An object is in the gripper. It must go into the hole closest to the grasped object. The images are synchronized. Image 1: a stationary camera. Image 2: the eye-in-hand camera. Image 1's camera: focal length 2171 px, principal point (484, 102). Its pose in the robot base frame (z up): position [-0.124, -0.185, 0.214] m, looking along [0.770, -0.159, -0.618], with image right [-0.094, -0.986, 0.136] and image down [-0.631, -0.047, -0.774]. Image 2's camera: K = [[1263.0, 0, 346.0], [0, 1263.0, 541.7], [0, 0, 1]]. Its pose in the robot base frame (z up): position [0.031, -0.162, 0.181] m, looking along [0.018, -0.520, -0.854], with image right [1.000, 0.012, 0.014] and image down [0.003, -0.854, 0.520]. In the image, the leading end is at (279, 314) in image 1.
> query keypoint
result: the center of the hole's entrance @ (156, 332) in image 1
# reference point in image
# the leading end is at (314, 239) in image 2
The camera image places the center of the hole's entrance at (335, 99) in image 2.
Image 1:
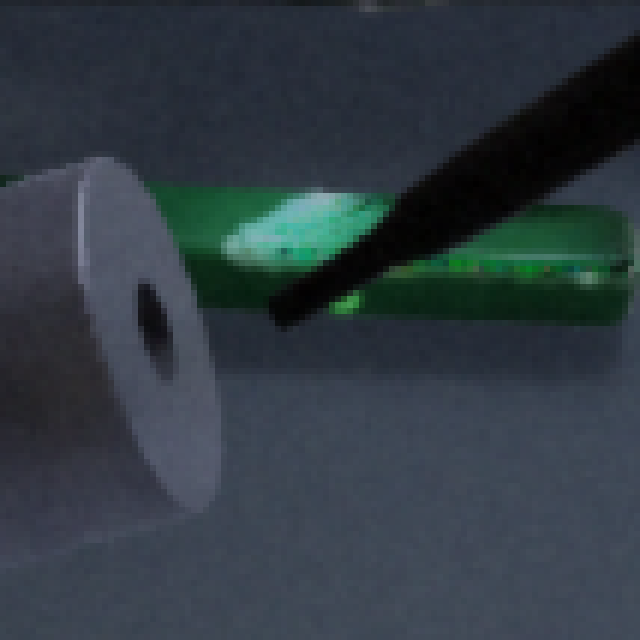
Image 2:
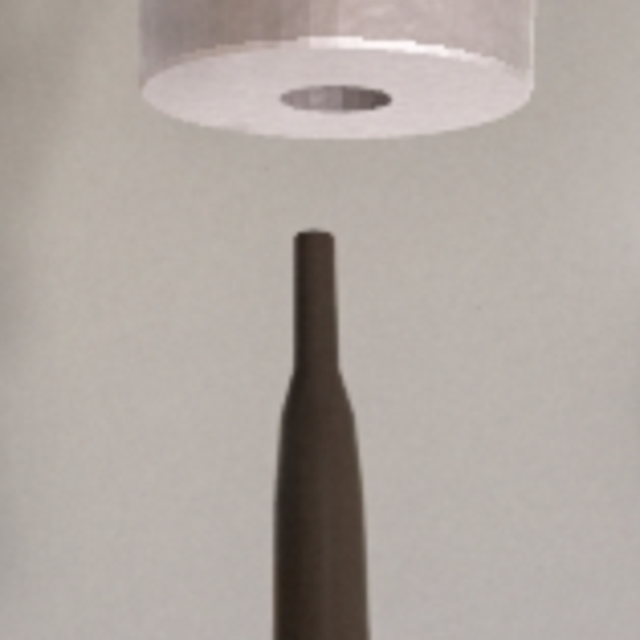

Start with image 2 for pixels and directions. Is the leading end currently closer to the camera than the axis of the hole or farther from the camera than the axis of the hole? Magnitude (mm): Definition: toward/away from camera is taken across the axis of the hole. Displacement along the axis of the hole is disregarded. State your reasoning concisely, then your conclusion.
Image 2: leading end at (314, 239), hole at (335, 99)
Image 1: leading end at (279, 314), hole at (156, 332)
Let g be the gap along the axis, d the offset away from image 2's camera, and s the offset to the right in image 2
s ≈ -2.0 mm
In image 2 it looks 12.6 mm out along the axis: 0.98 g + 0.22 d = 12.6
In image 1 it looks 1.6 mm across the axis (down is positive): 0.74 d - 0.68 s = 1.6
Solving: g = 12.8 mm, d = 0.3 mm
Final answer: farther, 0.3 mm

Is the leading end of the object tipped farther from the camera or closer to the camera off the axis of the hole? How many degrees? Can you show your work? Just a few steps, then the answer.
If it were straight, the object would be seen about 83° from end-on
It's seen about 64° from end-on
Its rear end leans 83 - 64 = 19° closer to the camera, so its leading end points farther from the camera
Final answer: farther, 19°

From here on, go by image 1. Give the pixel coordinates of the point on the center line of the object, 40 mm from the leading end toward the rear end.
(613, 104)

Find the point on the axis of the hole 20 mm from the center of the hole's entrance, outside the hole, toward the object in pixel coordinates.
(345, 277)

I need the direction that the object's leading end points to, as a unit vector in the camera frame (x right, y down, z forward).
[-0.81, 0.51, 0.29]

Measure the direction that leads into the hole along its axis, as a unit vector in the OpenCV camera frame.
[-0.95, 0.28, 0.12]

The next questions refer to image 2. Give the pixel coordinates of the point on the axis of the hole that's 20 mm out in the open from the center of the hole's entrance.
(335, 315)

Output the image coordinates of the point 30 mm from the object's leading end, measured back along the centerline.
(320, 547)

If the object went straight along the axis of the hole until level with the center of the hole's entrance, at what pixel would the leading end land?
(314, 100)

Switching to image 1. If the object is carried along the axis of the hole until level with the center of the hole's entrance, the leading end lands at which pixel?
(157, 349)

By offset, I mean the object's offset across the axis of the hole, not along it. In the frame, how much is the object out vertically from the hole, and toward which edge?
1.6 mm, toward the bottom edge
